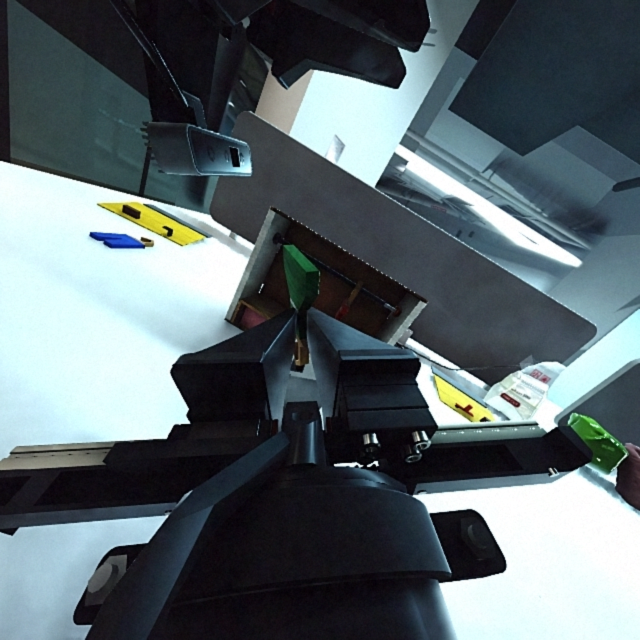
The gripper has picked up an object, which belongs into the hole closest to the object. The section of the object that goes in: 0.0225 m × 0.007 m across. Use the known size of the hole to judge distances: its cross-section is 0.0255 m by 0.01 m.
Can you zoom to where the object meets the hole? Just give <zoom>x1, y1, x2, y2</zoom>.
<zoom>200, 260, 360, 420</zoom>
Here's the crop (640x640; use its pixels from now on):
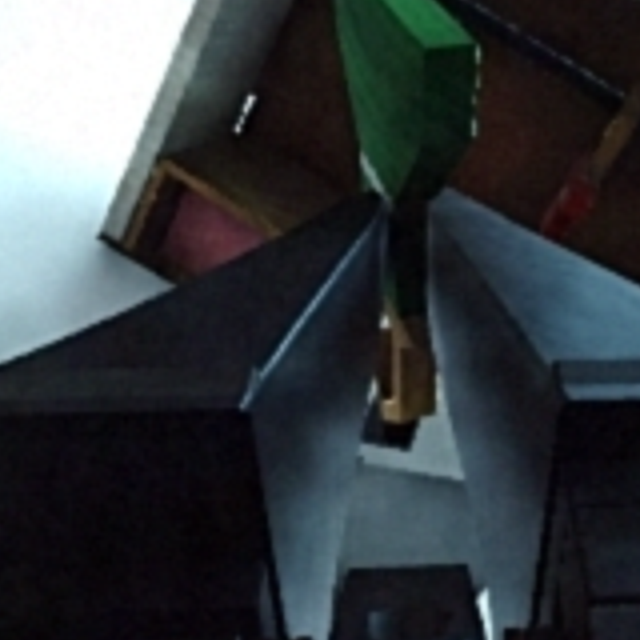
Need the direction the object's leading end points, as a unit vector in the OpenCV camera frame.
[-0.05, 0.81, 0.58]
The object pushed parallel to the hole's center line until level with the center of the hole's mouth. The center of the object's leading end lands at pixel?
(400, 436)
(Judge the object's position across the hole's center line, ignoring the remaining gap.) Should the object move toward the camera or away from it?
away
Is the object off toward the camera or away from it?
toward
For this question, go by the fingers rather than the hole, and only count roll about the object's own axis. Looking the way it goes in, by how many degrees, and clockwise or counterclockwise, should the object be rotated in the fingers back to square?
It should be rotated 18° clockwise back to square.
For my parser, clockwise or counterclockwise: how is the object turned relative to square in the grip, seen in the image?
counterclockwise
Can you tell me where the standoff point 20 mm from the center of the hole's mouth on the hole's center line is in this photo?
(400, 323)
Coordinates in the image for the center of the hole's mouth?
(401, 396)
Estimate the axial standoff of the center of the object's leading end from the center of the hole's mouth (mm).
5.8 mm
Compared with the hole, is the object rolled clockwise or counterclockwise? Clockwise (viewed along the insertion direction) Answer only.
counterclockwise
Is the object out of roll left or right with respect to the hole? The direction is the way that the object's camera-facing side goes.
right
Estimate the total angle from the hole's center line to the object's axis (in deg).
1°
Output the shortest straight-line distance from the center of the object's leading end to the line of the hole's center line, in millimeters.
11.3 mm
